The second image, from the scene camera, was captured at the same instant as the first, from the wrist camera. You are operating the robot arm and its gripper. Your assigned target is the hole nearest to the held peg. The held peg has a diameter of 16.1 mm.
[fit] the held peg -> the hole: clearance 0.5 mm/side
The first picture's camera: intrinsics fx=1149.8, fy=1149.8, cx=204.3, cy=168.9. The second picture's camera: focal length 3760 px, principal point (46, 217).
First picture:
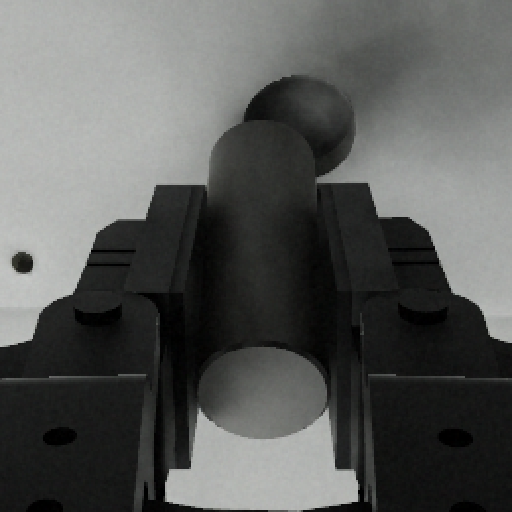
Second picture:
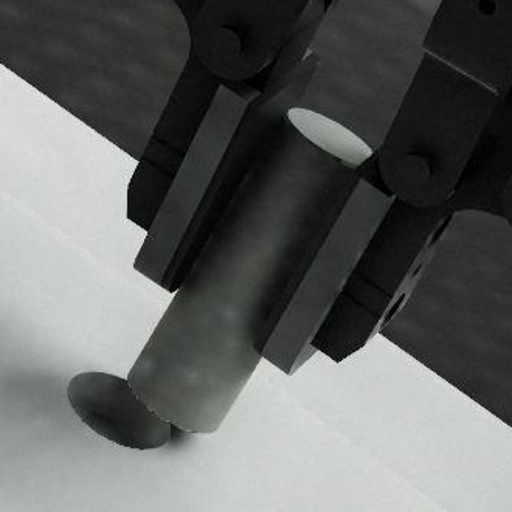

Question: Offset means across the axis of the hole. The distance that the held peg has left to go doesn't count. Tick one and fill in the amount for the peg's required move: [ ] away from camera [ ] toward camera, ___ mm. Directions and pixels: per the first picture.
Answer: Toward camera, 4.1 mm
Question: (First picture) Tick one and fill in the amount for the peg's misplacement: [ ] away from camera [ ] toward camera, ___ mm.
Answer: Away from camera, 4.1 mm
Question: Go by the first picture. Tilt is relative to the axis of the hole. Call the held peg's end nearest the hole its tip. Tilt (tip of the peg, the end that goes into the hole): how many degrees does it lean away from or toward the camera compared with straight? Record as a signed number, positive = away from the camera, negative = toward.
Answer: -10°
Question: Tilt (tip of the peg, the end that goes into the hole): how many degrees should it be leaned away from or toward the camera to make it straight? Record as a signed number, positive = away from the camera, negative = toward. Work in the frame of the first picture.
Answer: 10°
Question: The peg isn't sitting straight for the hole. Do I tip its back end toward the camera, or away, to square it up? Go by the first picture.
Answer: Toward
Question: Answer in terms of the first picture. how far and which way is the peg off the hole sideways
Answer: 5.7 mm left
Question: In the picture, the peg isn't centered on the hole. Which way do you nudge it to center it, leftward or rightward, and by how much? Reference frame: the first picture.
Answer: Rightward, 5.7 mm
